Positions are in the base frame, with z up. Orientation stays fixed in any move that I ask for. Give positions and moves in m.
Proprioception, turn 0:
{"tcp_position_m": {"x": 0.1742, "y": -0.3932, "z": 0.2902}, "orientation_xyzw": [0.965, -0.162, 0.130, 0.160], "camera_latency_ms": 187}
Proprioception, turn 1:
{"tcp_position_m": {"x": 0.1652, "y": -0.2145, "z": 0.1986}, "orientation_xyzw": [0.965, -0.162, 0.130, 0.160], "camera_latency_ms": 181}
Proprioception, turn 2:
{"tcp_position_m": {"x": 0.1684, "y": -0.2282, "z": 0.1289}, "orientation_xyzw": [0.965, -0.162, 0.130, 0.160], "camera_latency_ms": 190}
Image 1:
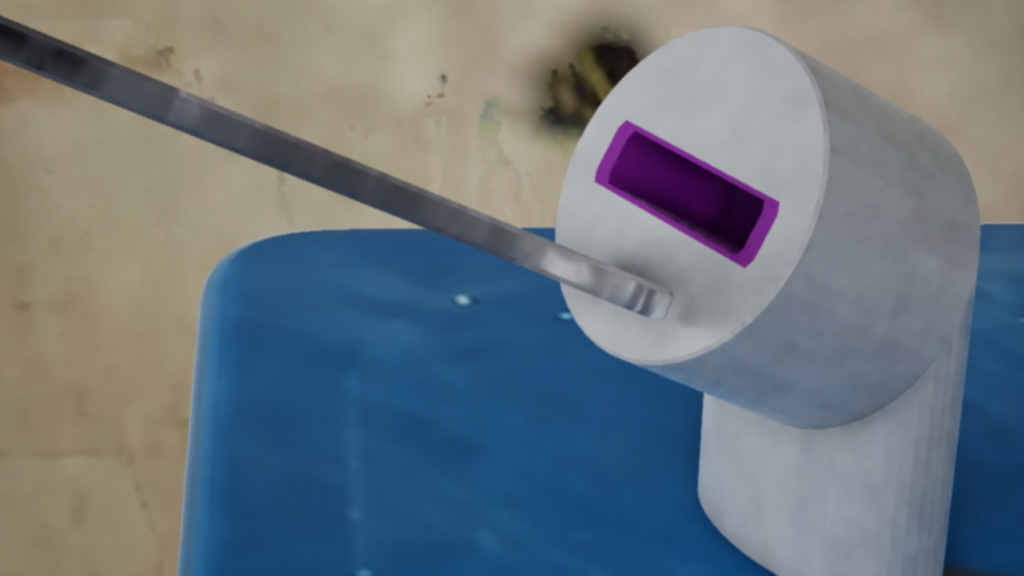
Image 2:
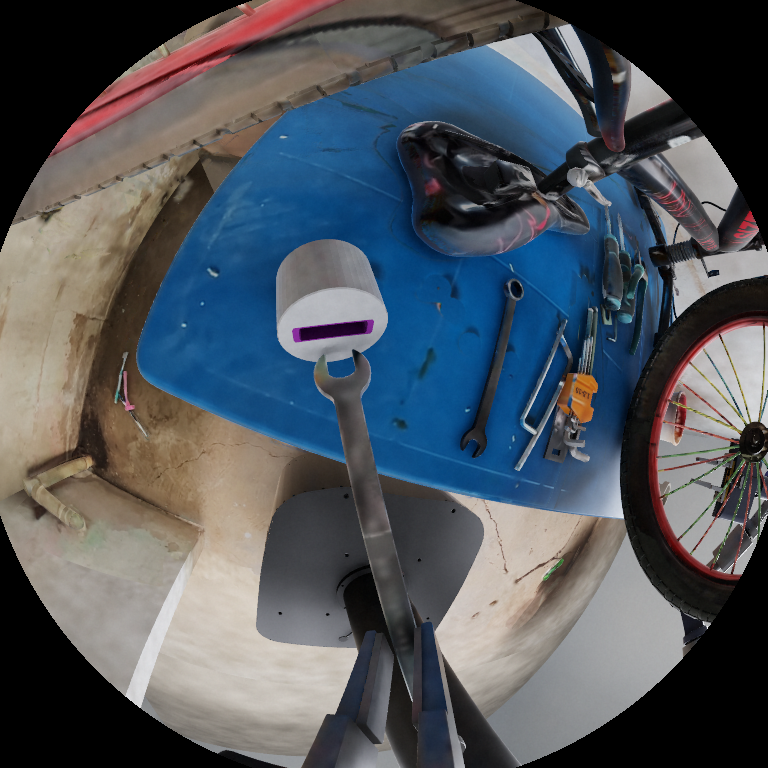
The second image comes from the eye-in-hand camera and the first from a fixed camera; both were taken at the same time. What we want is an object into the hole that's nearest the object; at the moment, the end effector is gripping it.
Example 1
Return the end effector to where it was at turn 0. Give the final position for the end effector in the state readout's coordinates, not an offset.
{"x": 0.1742, "y": -0.3932, "z": 0.2902}
